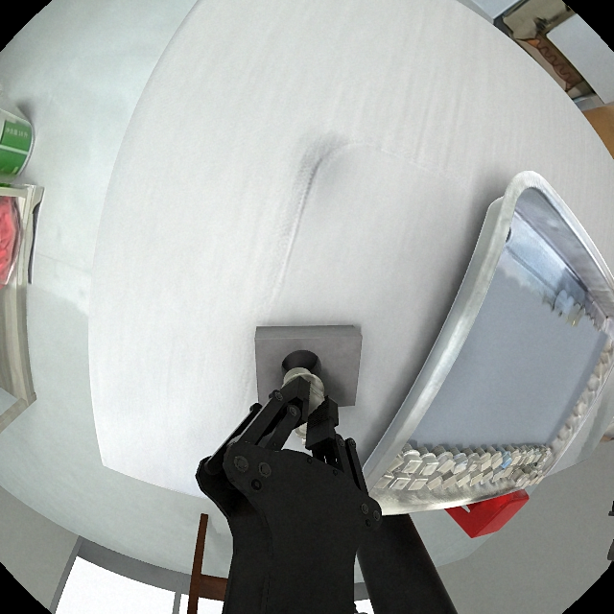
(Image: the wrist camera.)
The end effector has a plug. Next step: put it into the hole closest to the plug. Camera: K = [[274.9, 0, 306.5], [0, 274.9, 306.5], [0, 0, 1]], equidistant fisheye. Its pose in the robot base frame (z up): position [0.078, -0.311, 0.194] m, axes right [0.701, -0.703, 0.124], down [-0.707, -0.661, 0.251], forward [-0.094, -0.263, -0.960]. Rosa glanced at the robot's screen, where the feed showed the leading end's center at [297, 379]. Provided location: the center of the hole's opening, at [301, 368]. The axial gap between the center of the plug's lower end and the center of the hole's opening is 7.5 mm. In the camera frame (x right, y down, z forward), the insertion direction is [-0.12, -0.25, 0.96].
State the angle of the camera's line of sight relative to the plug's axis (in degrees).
31
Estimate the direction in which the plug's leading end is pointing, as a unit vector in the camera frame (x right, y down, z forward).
[-0.20, -0.25, 0.95]
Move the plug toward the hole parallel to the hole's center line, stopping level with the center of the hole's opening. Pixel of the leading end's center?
[296, 374]
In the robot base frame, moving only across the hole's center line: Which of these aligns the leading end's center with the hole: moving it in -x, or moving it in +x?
+x
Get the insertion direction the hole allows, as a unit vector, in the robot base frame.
[0.00, 0.00, -1.00]
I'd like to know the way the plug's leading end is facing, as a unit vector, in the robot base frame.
[-0.06, 0.06, -1.00]
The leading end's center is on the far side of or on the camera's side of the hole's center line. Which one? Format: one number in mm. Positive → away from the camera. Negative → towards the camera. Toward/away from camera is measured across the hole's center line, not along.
3.8
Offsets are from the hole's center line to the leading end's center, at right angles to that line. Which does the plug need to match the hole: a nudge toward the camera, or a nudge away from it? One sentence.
It needs a nudge toward the camera.
